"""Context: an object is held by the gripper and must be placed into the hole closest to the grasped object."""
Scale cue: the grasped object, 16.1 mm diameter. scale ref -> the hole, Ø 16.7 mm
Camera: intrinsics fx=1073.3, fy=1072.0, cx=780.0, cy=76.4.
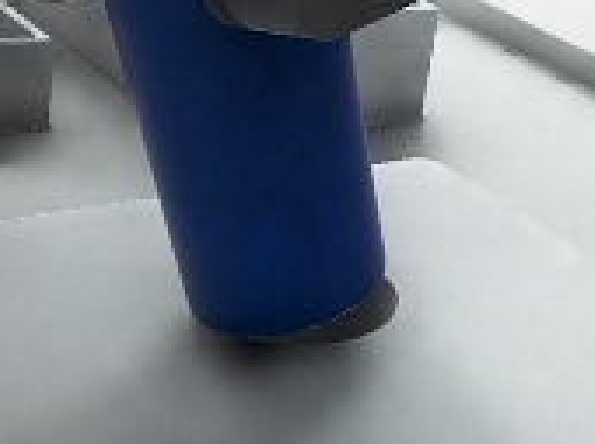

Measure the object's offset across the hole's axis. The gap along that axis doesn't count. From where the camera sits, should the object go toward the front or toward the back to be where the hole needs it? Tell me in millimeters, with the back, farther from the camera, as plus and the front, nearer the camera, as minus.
+3.4 mm
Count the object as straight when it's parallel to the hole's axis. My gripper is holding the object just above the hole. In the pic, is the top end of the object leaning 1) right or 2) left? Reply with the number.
2
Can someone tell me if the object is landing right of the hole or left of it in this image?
It's landing left of it.
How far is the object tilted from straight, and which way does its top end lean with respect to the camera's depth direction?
9 degrees, top end toward the camera
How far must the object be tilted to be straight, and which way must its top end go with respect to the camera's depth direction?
9 degrees, top end away from the camera
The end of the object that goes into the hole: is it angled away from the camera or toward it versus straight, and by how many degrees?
Away from the camera, 9°
